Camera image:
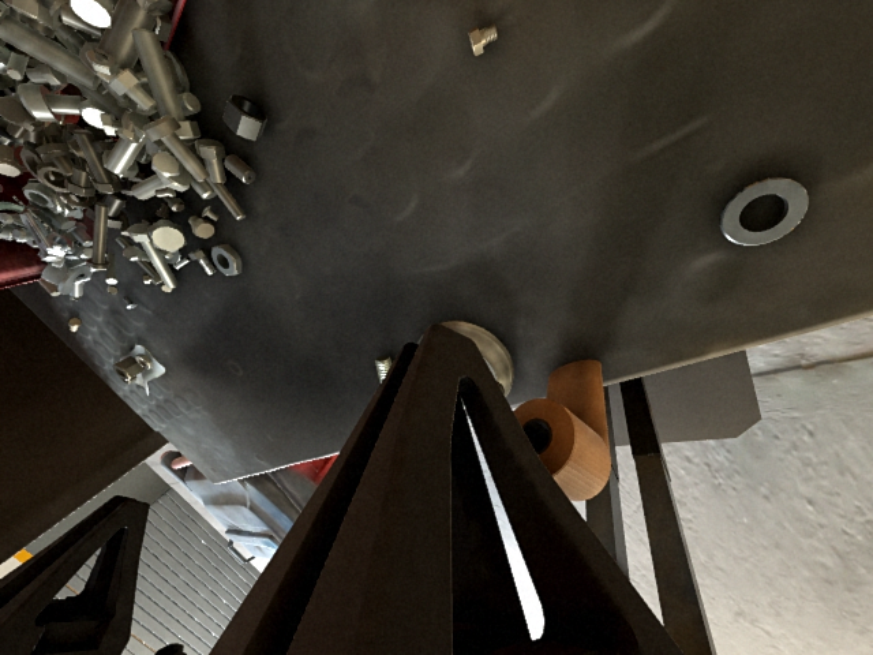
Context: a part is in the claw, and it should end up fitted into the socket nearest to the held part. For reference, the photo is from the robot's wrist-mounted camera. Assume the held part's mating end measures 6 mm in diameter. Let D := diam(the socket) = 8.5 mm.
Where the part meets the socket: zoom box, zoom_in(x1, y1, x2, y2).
zoom_in(450, 340, 600, 490)
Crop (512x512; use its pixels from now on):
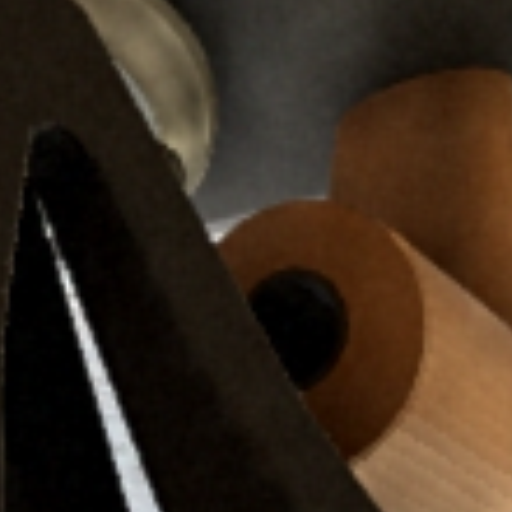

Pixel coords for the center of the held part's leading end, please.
(164, 184)

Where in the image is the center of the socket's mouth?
(289, 328)

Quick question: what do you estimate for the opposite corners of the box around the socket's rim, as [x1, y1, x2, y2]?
[242, 277, 338, 383]

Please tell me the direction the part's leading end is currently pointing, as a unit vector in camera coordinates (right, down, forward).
[0.77, 0.50, 0.39]

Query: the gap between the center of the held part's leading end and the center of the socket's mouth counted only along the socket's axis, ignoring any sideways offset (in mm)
8.9

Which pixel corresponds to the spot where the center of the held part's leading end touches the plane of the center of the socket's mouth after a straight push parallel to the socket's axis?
(223, 226)

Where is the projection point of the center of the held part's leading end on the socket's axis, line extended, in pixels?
(227, 287)

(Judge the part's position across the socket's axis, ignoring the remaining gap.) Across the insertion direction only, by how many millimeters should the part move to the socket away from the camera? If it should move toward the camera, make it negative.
-11.3 mm

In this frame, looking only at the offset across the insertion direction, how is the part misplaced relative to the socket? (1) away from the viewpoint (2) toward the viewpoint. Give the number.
1
